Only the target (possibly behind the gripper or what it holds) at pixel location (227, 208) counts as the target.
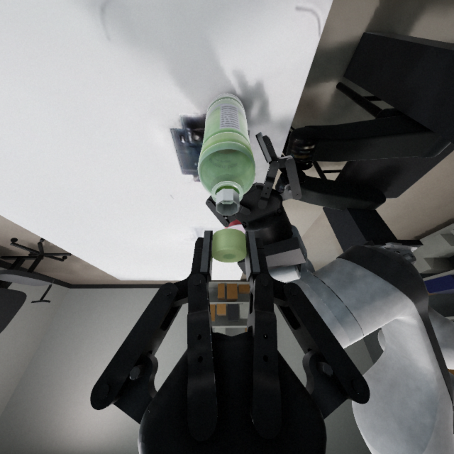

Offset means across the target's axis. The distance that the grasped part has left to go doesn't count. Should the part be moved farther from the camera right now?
No
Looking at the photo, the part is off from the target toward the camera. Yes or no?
No
